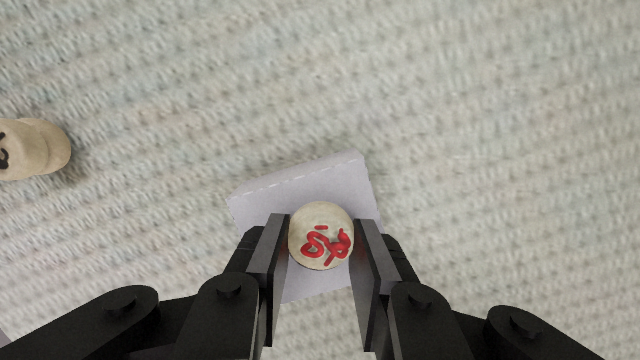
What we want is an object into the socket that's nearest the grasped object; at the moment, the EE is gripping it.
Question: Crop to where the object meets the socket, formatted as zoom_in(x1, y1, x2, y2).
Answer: zoom_in(240, 140, 410, 310)
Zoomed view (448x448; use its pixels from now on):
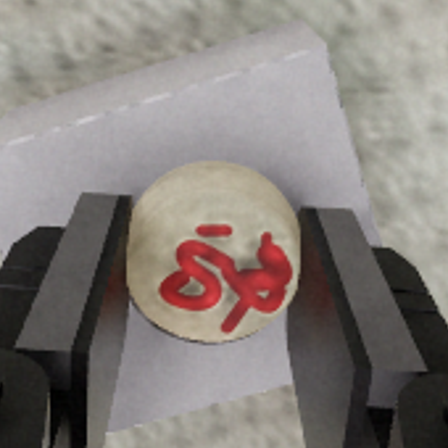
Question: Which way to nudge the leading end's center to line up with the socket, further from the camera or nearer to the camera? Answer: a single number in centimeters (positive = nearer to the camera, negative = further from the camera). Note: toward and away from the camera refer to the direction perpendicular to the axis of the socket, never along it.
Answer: -0.60
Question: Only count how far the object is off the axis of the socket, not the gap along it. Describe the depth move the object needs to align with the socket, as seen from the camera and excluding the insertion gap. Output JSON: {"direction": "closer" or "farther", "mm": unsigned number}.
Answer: {"direction": "farther", "mm": 6.0}
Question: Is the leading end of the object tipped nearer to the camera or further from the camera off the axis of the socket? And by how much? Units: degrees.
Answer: 6.4° nearer
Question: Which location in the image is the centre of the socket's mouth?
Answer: x=209, y=263
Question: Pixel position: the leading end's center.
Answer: x=212, y=231
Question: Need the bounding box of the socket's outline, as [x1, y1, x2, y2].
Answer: [118, 177, 300, 344]
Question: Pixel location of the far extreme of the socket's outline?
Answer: x=210, y=344
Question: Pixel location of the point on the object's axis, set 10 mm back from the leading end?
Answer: x=212, y=269
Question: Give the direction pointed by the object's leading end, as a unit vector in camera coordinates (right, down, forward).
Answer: [0.00, -0.35, 0.94]
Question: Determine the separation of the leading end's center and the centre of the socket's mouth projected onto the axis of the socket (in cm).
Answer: 0.17
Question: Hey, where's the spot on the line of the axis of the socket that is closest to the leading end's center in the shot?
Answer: x=209, y=268
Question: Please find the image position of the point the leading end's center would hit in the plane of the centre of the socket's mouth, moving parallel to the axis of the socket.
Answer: x=212, y=226
